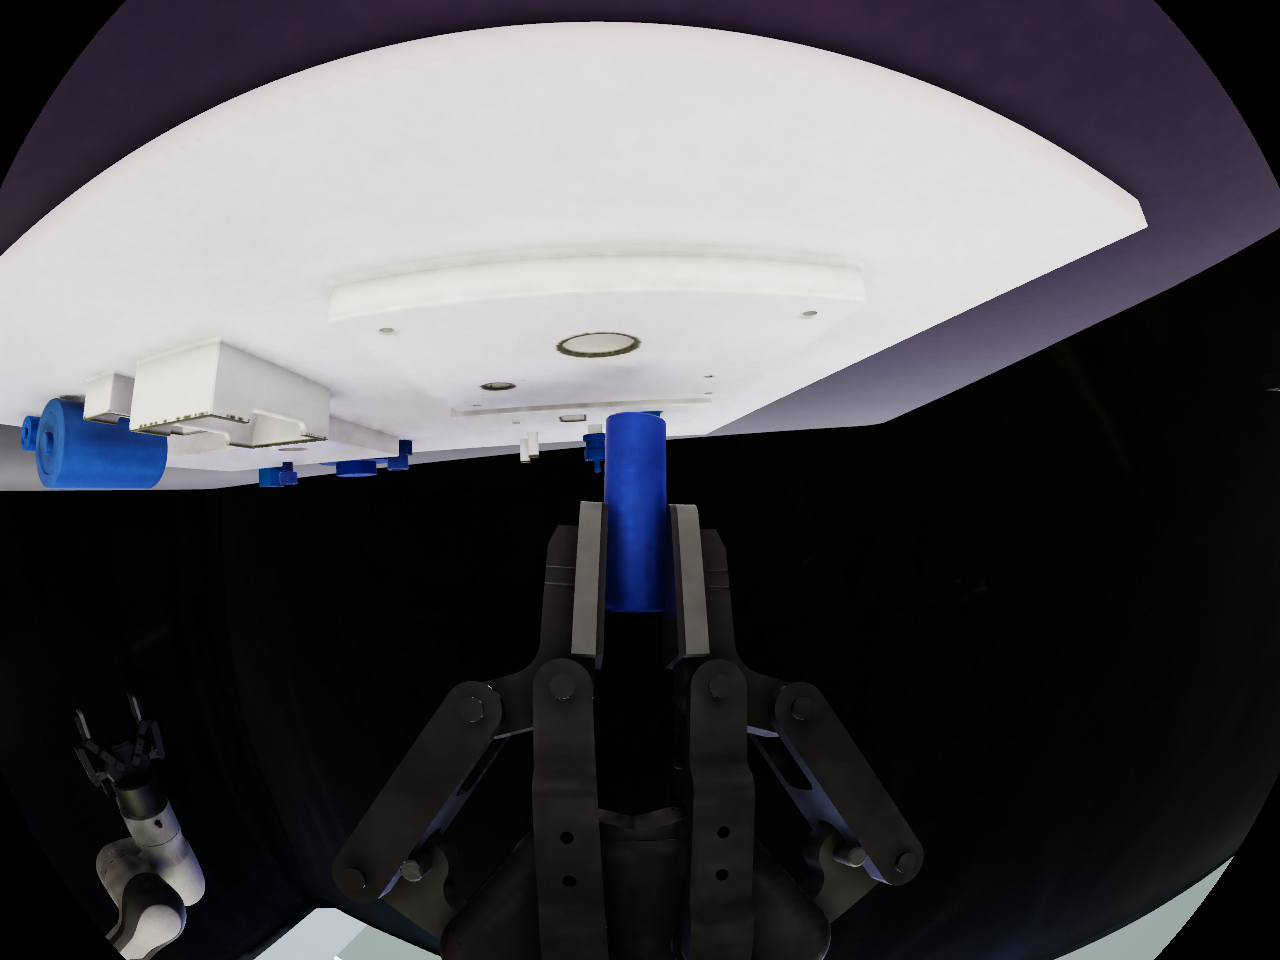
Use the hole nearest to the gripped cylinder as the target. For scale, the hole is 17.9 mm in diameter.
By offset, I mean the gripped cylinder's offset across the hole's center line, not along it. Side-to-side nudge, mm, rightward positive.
-8.4 mm
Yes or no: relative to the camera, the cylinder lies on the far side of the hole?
Yes
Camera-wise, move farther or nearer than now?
Nearer
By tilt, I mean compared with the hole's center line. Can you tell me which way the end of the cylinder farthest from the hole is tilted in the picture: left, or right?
Left
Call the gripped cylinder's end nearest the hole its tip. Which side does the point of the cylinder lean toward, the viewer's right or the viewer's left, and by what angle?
The viewer's right, 4.4°
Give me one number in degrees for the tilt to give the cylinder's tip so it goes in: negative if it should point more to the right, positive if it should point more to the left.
+4.4°
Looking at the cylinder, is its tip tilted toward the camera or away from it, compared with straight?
away
